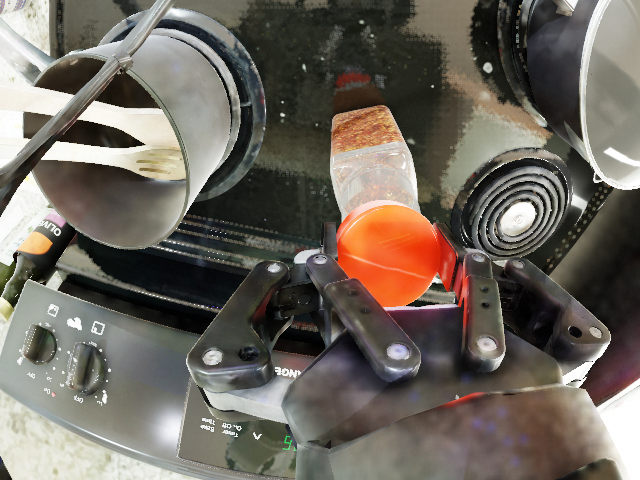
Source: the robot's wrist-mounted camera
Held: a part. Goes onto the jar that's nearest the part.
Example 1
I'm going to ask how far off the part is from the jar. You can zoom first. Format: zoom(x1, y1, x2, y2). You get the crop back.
zoom(280, 130, 490, 340)
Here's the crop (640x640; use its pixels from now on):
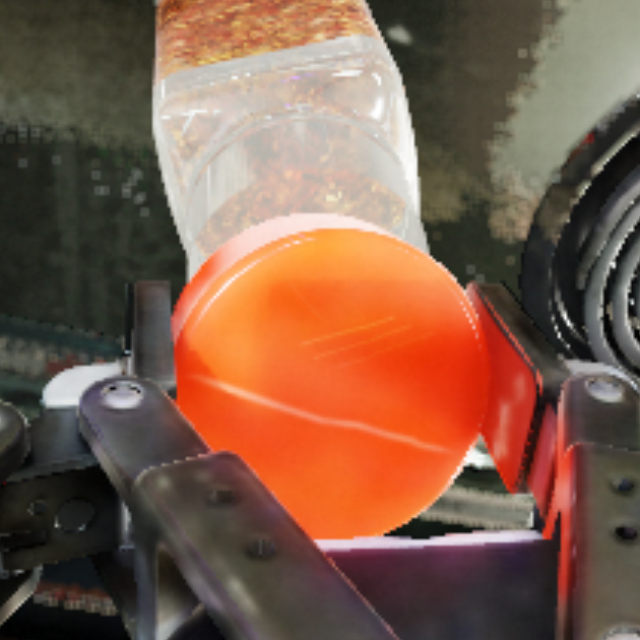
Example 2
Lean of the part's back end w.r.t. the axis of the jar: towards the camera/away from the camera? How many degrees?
26 degrees towards
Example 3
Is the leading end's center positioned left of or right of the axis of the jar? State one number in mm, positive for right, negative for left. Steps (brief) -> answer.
Leading end at [313, 362], jar at [309, 274]
Gap along the axis ≈ 26.0 mm
Pushed straight on, it lands at [300, 276]
Its miss has a component of 9.7 px left
Scale that way ≈ 4.83 px/mm
Offset = 9.7 / 4.83 = 2.0 mm
=> -2.0
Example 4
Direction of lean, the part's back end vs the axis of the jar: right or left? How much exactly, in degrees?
7 degrees right
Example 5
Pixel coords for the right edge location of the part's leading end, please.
[456, 333]
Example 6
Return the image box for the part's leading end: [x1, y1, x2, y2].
[164, 213, 455, 500]
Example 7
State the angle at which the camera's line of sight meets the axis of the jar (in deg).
38
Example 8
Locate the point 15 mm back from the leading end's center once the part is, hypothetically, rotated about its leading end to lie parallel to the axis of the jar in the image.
[322, 421]
